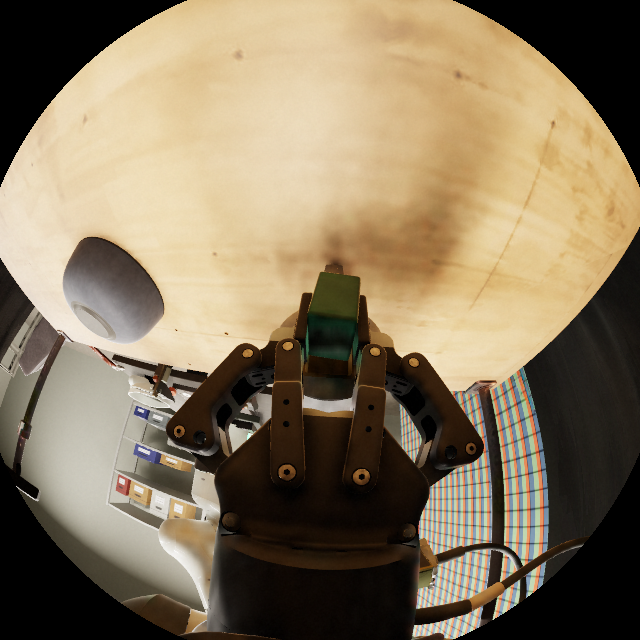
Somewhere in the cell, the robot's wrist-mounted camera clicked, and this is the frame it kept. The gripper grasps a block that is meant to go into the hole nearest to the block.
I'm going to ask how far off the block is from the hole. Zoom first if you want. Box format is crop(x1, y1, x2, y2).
crop(260, 260, 410, 410)
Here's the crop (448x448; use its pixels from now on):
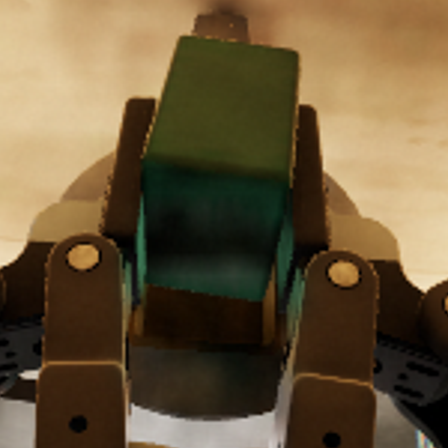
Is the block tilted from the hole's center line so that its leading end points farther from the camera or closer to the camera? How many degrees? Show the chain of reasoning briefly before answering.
If it were straight, the block would be seen about 35° from end-on
It's seen about 40° from end-on
Its tail end leans 40 - 35 = 5° farther from the camera, so its leading end points closer to the camera
So: 5° closer
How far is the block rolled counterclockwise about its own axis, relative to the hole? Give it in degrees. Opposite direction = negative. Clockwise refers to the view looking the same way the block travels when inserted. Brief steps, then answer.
Across its leading end, its midline runs from (157,215) to (272,232)
Matched to the hole, that would run from (156,219) to (272,228)
So it's rolled about 6° clockwise
So: -6
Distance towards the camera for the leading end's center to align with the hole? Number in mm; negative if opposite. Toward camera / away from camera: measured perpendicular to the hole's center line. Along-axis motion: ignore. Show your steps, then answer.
Leading end at (214,224), hole at (208,255)
Gap along the axis ≈ 3.2 mm
Pushed straight in, it lands at (214,232)
Its miss has a component of 23.1 px farther from the camera
Scale that way ≈ 3.79 px/mm
Offset = 23.1 / 3.79 = 6.1 mm
So: 6.1
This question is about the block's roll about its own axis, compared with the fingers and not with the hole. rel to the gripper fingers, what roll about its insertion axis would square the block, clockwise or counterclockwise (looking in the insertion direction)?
counterclockwise
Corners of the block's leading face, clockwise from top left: (172,154), (278,170), (264,305), (139,286)
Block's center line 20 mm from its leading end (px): (222,159)
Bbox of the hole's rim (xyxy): [132, 176, 274, 345]
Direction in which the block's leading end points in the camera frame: [-0.04, 0.69, 0.72]
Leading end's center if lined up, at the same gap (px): (209,247)
